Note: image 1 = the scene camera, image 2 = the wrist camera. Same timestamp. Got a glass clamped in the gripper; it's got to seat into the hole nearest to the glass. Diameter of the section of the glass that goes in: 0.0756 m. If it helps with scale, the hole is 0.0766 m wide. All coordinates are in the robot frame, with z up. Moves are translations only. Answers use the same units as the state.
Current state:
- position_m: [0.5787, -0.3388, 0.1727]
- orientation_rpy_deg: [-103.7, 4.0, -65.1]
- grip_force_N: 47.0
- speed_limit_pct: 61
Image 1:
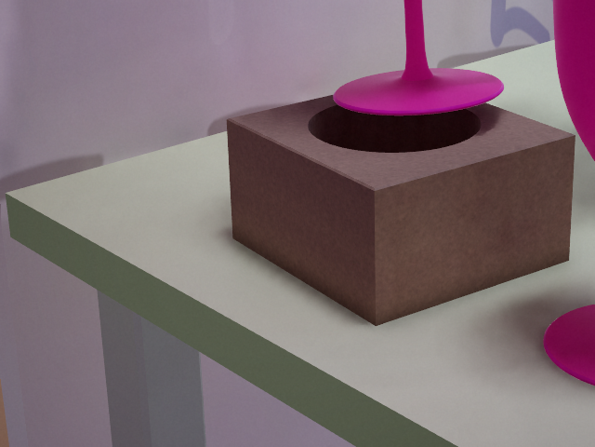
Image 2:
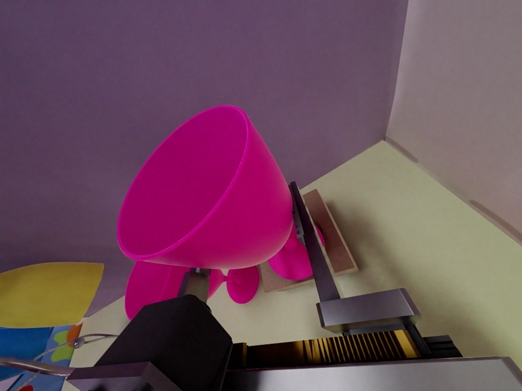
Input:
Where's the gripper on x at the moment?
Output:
0.5787 m
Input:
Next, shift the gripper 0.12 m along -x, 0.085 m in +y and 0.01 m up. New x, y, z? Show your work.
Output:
Now at [0.5787, -0.3388, 0.1727]
Move by [-0.1200, 0.0850, 0.0100]
x: 0.5787 - 0.1200 = 0.4587
y: -0.3388 + 0.0850 = -0.2538
z: 0.1727 + 0.0100 = 0.1827
Answer: [0.4587, -0.2538, 0.1827]
